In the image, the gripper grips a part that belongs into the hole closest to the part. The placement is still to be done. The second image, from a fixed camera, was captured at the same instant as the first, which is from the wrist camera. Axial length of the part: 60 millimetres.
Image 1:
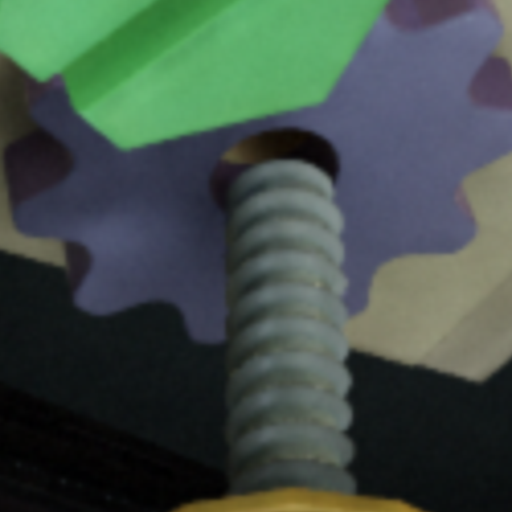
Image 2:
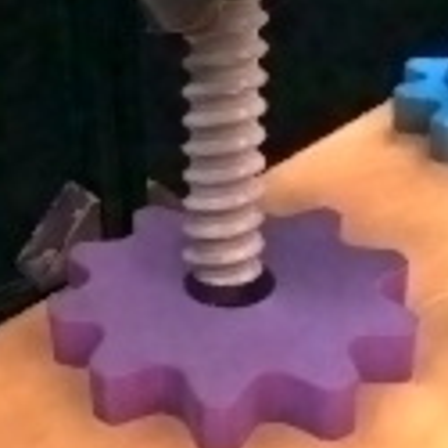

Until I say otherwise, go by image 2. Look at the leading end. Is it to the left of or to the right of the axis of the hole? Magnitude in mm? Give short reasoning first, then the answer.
Leading end at [225, 271], hole at [228, 281]
Gap along the axis ≈ 1.8 mm
Pushed straight in, it lands at [225, 281]
Its miss has a component of 3.1 px to the left
Scale that way ≈ 6.88 px/mm
Offset = 3.1 / 6.88 = 0.5 mm
Final answer: left, 0.5 mm
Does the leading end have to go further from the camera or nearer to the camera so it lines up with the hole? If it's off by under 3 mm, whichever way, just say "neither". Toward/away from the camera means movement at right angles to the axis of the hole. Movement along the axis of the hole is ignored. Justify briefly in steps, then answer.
Image 2: leading end at [225, 271], hole at [228, 281]
Image 1: leading end at [280, 193], hole at [274, 177]
Let g be the gap along the axis, d the offset away from image 2's camera, and s the offset to the right in image 2
s ≈ -0.5 mm
In image 2 it looks 1.4 mm out along the axis: 0.83 g + 0.55 d = 1.4
In image 1 it looks 0.1 mm across the axis (right is positive): -1.0 d + 0.08 s = 0.1
Solving: g = 1.8 mm, d = -0.1 mm
Final answer: neither
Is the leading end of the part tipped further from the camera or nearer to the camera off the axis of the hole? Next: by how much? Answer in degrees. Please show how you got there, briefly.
Leading end at [225, 271]
30 mm back along its center line: [228, 67]
If it were straight, that would be at [220, 79]
The difference has a component of 15.3 px further from the camera
At about 2.77 px/mm, that's 15.3 / 2.77 = 5.5 mm
Its back end leans asin(5.5 / 30) = 11° that way, so its leading end points nearer to the camera
Final answer: nearer, 11°
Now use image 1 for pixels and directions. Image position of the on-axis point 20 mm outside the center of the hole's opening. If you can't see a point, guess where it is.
[316, 329]
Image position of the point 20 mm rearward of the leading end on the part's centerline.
[283, 347]
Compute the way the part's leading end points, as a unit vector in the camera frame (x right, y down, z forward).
[0.01, -0.84, 0.55]
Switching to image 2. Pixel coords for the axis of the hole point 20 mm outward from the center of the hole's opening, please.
[225, 158]
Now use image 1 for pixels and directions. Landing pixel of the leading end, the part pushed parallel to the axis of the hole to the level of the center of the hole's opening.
[276, 180]
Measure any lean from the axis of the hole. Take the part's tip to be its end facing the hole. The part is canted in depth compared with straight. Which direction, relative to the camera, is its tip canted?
Away from the camera
